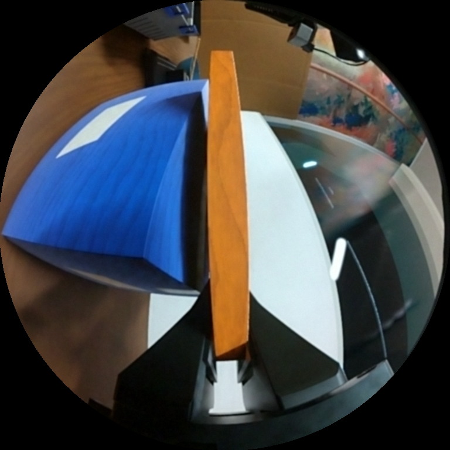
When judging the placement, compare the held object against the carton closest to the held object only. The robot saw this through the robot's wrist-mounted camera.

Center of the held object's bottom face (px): (212, 195)
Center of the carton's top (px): (205, 185)
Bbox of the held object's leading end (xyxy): [211, 50, 216, 362]
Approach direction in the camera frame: [-1.00, 0.00, -0.03]
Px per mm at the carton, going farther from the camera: 0.1
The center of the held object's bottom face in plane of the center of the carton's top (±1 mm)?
No
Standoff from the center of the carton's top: 6.6 mm
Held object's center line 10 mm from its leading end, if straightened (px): (229, 195)
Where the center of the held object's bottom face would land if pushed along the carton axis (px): (201, 195)
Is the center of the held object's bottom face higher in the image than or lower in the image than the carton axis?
Lower
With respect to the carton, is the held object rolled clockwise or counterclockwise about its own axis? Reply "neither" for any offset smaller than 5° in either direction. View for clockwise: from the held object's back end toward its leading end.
Counterclockwise
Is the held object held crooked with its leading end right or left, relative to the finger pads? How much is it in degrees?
Left, 90°
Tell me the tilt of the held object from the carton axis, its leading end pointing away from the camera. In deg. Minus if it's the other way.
-1
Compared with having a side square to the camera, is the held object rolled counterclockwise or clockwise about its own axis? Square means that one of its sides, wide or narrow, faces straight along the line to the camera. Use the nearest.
Clockwise
